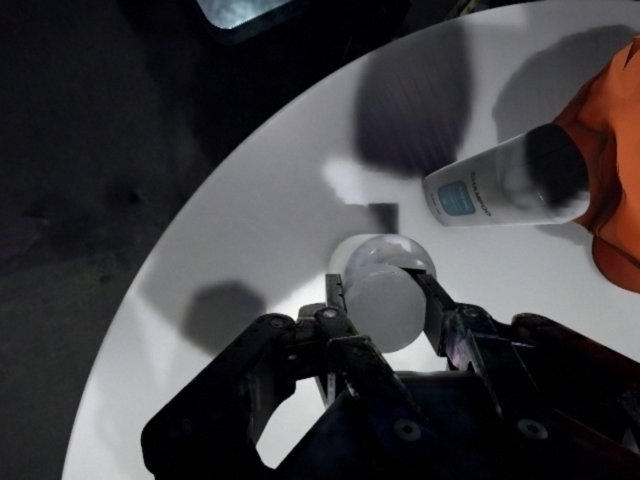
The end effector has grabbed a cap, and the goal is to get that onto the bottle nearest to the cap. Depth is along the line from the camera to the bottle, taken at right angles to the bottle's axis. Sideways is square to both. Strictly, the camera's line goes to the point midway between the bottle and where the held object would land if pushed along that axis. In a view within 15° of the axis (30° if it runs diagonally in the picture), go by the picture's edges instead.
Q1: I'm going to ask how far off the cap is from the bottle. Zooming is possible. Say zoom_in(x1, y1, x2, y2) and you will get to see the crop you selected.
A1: zoom_in(250, 200, 460, 410)
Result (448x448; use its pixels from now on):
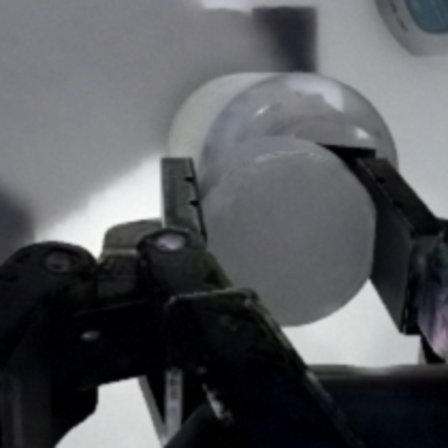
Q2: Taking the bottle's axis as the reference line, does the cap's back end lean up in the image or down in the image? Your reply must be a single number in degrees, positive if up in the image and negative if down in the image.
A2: -13
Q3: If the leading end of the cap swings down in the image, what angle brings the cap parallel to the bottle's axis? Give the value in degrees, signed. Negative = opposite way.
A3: 13
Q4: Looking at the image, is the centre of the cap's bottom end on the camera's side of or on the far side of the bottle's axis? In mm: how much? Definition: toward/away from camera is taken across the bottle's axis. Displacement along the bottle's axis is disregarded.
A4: 12.3 mm to the camera's side
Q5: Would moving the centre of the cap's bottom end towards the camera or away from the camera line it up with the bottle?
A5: away
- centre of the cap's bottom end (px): (272, 211)
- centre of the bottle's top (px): (330, 188)
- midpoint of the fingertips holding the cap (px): (269, 196)
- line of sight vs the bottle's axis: 21°
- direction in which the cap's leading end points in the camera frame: [-0.02, -0.23, 0.97]
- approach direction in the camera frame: [-0.10, -0.01, 0.99]
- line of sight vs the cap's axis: 25°
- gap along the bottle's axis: 6.7 mm
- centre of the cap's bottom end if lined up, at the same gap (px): (340, 193)
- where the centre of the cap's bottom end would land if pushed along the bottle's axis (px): (264, 206)
